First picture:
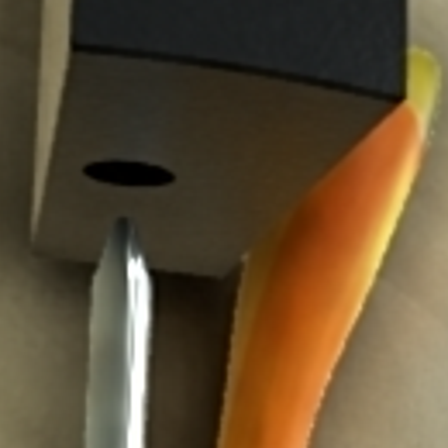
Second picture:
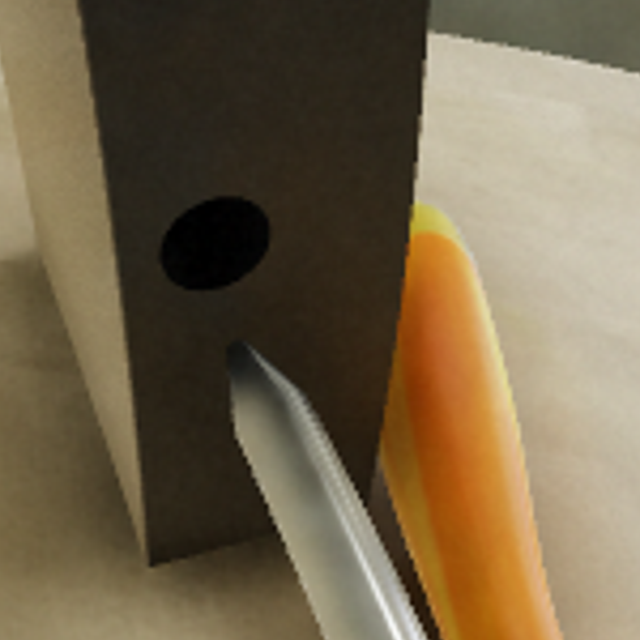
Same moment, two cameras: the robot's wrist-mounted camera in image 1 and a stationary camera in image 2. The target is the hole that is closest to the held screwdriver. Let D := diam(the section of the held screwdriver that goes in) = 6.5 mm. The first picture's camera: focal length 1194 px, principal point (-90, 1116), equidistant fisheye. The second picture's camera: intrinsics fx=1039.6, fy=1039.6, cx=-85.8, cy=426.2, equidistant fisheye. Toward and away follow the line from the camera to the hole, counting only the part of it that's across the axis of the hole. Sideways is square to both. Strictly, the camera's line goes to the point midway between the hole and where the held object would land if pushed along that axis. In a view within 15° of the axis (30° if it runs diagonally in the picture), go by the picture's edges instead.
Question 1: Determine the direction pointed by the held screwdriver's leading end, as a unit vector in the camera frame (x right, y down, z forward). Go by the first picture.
[0.03, -0.88, -0.47]

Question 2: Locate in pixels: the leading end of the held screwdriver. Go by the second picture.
(237, 348)

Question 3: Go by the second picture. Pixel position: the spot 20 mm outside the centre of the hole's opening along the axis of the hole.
(313, 429)

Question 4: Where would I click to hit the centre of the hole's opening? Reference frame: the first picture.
(128, 174)

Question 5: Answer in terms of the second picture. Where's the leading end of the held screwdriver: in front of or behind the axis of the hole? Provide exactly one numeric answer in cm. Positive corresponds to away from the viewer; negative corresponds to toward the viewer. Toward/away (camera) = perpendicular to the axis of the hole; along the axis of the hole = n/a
0.9

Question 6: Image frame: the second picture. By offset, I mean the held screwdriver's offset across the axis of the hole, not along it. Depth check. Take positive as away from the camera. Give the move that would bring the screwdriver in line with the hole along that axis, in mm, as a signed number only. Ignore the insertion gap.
-9

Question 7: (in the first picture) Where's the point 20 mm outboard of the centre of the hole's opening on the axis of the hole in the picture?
(119, 350)

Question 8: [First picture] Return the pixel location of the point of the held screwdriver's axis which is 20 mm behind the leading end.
(118, 386)

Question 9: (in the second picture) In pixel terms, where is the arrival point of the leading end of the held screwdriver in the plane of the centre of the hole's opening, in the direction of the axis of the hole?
(227, 328)

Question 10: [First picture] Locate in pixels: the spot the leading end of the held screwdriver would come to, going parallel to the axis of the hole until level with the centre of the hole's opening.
(125, 198)

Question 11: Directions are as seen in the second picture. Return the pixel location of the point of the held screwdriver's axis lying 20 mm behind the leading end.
(330, 536)

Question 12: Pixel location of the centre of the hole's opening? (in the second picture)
(216, 245)

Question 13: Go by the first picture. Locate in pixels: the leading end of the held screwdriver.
(124, 218)

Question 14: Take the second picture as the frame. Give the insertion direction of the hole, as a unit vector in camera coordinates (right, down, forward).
[-0.13, -0.72, 0.68]
